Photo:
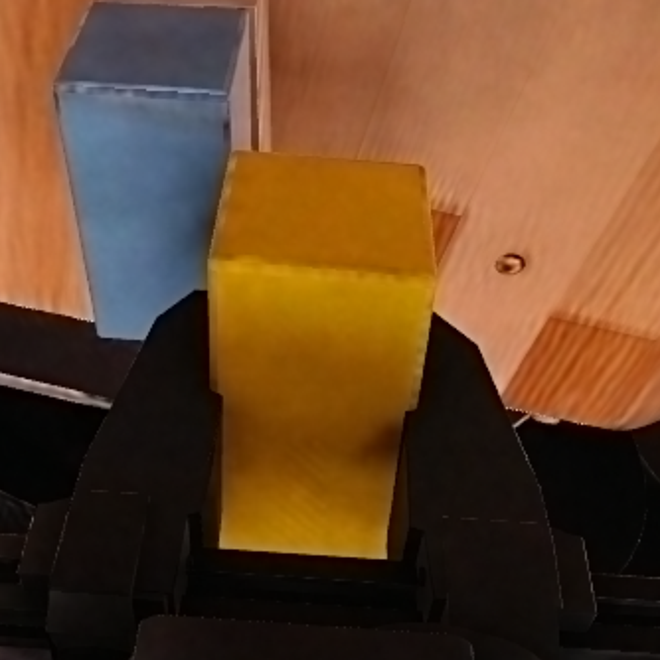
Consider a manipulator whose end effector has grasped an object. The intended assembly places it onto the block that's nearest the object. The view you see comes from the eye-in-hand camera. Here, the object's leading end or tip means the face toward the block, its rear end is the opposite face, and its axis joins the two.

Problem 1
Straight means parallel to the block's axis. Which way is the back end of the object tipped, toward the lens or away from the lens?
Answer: Toward the lens

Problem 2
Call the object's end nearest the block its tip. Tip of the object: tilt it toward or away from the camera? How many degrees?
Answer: Toward, 8°

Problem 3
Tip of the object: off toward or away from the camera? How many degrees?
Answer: Away, 8°

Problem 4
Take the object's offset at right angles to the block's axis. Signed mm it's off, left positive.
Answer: -29.8 mm
